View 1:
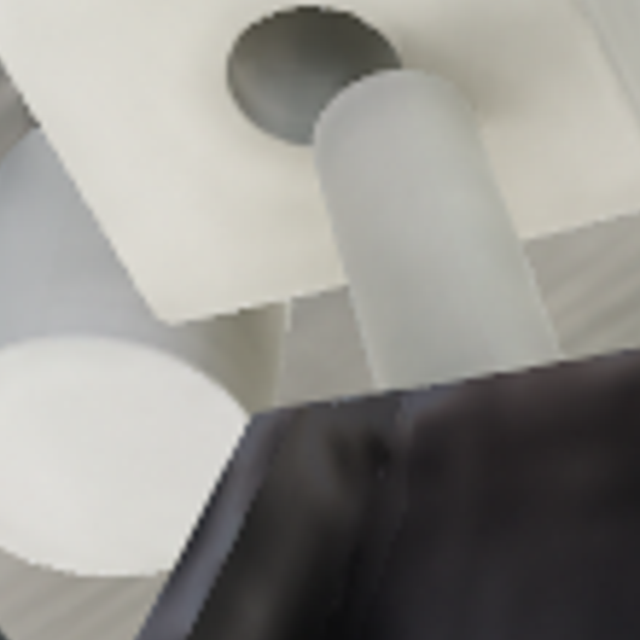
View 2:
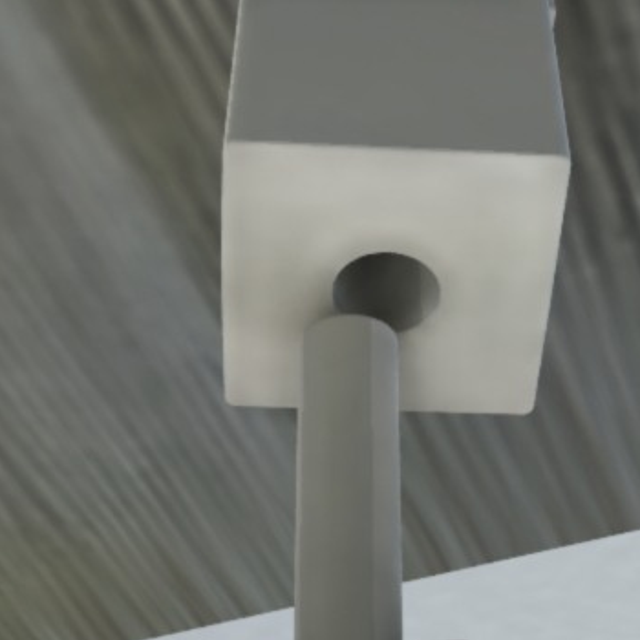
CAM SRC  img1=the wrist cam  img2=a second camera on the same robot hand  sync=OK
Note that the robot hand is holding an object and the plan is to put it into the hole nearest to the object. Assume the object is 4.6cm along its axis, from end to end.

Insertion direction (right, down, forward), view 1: [0.09, -0.56, 0.83]
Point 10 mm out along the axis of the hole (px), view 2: (388, 374)
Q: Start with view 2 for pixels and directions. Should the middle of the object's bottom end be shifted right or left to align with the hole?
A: Right
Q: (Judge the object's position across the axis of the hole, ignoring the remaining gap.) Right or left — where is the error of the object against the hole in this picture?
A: Left
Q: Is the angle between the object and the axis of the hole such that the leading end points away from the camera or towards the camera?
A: Towards
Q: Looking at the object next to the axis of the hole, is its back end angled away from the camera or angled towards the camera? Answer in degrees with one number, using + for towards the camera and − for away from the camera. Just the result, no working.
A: -17
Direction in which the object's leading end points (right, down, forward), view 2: [-0.01, -0.85, 0.53]
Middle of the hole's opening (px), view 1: (315, 79)
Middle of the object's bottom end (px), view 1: (392, 135)
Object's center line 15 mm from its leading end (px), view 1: (450, 314)
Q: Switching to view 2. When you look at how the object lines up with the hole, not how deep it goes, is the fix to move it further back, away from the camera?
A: No
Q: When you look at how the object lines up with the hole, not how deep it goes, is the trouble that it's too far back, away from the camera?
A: Yes
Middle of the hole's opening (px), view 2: (386, 294)
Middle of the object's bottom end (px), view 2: (348, 336)
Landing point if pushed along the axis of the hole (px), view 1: (395, 108)
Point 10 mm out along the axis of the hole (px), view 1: (294, 211)
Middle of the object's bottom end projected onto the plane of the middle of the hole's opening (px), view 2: (348, 320)
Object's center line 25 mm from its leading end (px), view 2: (348, 606)
